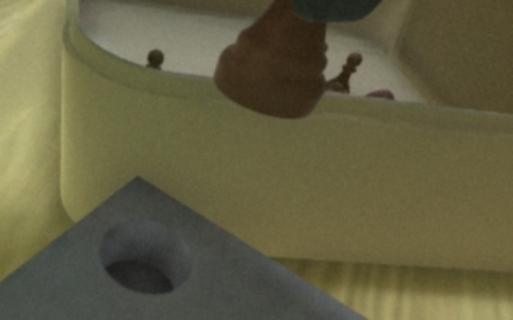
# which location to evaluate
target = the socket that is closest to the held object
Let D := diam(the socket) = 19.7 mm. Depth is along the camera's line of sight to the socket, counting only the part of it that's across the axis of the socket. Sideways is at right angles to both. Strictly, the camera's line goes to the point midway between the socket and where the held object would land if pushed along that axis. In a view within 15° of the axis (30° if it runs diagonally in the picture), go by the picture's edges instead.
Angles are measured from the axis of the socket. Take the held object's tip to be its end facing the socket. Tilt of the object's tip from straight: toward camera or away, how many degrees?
Toward, 8°
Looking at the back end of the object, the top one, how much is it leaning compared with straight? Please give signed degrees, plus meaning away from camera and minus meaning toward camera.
+8°
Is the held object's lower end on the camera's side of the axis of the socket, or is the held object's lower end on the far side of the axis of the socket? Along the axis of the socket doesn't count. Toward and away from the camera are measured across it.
far side
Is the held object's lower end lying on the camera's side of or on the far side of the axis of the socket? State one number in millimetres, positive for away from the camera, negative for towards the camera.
+7.6
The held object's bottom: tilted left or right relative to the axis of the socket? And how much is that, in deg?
left, 1°
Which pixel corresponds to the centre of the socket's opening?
(146, 254)
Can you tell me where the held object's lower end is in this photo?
(261, 94)
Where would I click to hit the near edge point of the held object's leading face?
(257, 114)
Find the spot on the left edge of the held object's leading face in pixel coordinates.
(211, 77)
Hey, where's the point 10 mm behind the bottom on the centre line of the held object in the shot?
(295, 19)
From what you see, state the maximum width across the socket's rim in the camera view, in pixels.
95 px
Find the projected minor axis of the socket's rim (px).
72 px
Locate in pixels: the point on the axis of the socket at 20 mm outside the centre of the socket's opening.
(169, 180)
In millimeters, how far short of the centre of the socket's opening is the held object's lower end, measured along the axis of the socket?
34.6 mm
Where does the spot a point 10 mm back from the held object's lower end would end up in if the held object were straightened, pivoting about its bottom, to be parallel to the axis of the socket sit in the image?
(293, 22)
